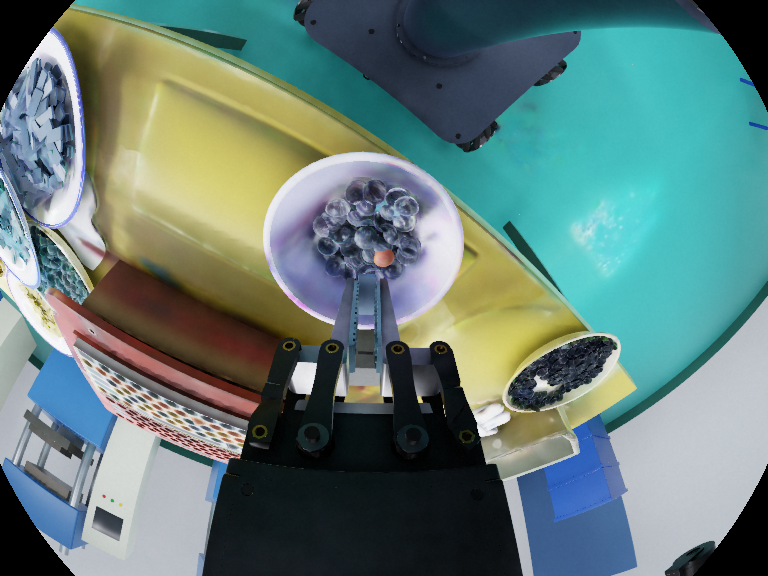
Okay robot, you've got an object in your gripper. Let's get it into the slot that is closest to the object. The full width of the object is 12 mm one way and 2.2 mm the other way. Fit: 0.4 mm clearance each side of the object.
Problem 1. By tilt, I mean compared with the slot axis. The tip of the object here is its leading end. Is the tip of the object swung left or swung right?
It's swung right.

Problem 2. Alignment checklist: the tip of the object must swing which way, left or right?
left

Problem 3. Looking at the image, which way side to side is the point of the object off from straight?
Right

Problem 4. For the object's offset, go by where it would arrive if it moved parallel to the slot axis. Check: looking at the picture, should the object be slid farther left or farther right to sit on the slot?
Farther right

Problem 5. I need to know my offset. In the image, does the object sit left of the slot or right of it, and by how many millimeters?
Left of it, 2.6 mm

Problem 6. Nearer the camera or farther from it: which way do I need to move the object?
Nearer the camera.

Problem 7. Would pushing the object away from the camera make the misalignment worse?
Yes

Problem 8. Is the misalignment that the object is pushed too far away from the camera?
Yes
